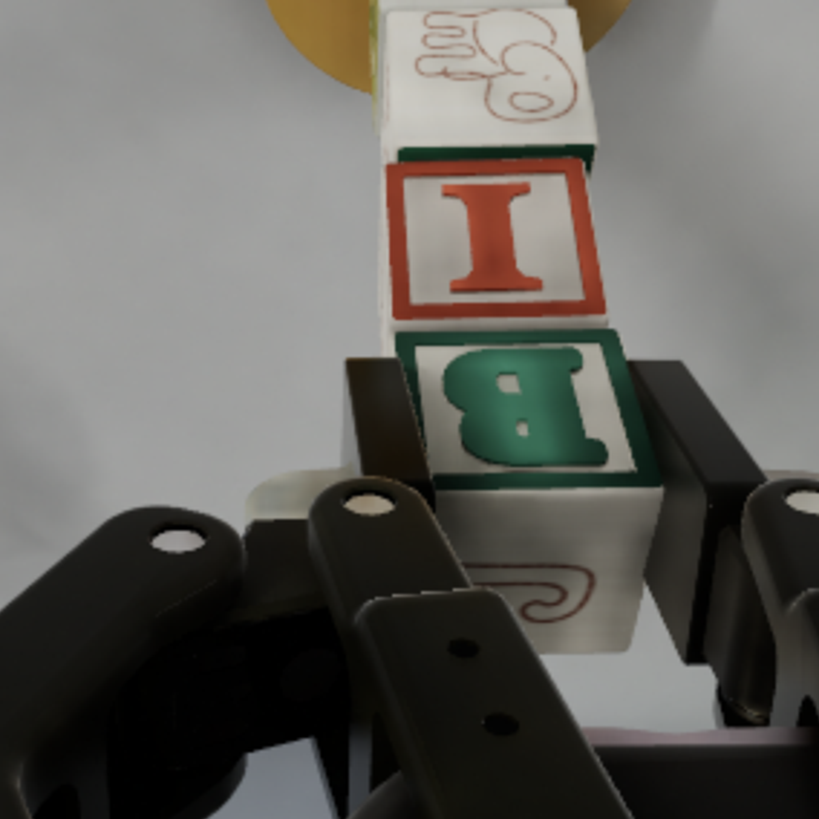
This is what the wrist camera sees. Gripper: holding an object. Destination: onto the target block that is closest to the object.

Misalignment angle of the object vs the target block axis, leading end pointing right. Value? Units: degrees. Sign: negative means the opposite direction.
-3.0

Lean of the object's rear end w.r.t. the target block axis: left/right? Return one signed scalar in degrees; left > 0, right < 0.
-3.0

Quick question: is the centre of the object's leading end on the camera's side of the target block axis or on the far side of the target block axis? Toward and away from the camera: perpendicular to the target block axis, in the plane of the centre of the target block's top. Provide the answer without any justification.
camera's side

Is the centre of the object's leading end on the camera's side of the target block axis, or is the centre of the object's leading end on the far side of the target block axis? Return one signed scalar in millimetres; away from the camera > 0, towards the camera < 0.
-5

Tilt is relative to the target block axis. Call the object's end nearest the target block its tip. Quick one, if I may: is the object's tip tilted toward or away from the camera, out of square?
Away

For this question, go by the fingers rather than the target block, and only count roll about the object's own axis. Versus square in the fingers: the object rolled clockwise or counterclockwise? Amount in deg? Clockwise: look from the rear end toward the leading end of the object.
counterclockwise, 1.4°
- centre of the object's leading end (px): (494, 412)
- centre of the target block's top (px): (490, 383)
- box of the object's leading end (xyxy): [381, 324, 620, 491]
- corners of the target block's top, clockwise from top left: (387, 322), (613, 317), (581, 437), (384, 441)
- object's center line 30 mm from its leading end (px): (524, 579)
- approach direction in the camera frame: [0.00, -0.83, 0.56]

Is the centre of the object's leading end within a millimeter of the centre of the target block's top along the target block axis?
no
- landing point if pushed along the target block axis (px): (489, 363)
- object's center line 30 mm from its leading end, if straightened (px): (514, 614)
